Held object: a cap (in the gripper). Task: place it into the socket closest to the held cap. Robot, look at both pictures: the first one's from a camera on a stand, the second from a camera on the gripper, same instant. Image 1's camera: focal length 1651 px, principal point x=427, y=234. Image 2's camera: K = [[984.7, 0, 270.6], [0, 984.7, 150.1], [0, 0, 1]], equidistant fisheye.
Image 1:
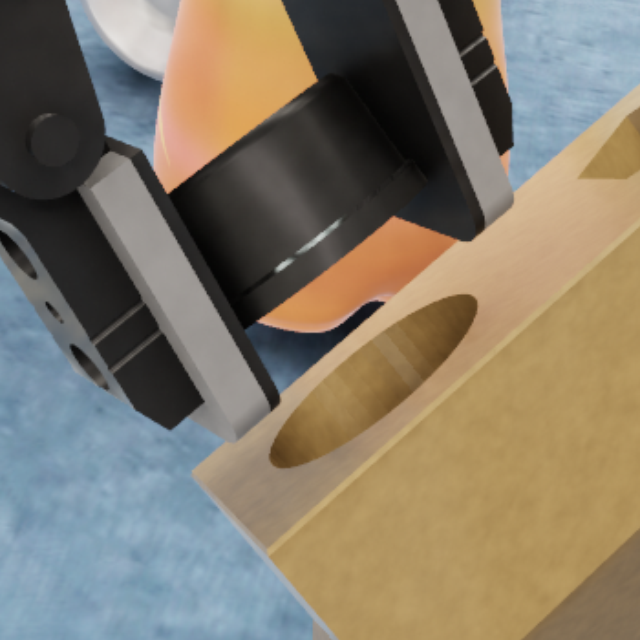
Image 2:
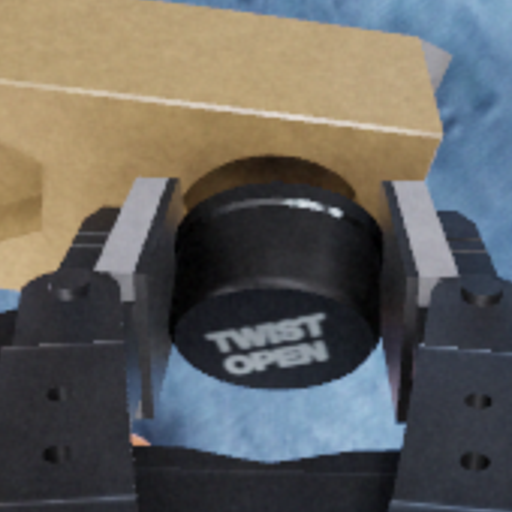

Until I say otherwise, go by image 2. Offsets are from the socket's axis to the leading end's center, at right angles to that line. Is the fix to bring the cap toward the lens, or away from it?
Away from the lens, 13.7 mm.
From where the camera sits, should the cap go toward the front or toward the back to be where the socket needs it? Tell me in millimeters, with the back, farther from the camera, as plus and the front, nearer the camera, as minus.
+13.7 mm
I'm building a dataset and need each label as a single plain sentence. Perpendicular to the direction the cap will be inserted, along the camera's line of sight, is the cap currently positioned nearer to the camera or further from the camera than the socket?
It is positioned nearer to the camera.
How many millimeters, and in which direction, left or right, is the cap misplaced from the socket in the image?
1.5 mm, right
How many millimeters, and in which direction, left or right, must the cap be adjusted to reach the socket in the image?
1.5 mm, left
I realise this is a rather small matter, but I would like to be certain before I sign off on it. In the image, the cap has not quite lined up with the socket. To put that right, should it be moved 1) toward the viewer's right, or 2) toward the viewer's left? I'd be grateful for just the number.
2
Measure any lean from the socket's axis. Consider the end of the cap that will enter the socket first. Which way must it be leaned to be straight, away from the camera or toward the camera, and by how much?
Away from the camera, 6°
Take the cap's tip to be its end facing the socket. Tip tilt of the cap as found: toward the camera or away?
As found, the tip is tilted 6° toward the camera.
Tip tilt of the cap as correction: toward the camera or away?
As correction, the tip should be tilted 6° away from the camera.
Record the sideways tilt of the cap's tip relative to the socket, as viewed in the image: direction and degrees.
Right, 4°
